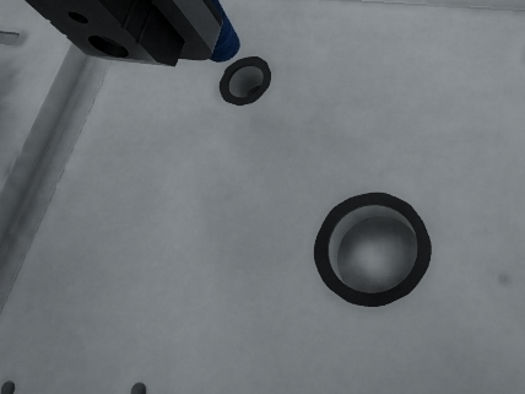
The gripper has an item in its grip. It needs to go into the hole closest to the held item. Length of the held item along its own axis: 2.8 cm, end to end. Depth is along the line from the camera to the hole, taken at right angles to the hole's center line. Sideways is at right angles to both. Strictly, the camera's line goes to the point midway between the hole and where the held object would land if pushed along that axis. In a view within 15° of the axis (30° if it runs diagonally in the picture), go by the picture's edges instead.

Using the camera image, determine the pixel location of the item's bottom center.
x=221, y=46
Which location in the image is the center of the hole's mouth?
x=245, y=80
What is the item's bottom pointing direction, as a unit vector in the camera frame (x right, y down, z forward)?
[0.20, 0.40, 0.90]
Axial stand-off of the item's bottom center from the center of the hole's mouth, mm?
13.9 mm
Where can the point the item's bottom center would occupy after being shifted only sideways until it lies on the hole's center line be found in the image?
x=221, y=48
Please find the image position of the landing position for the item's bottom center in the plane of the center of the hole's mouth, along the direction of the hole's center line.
x=245, y=79
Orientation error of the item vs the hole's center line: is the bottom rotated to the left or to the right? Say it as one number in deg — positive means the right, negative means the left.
-4
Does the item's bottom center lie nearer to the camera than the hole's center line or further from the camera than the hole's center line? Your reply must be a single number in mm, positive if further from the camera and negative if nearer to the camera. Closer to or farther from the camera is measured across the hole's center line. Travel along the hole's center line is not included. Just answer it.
0.3
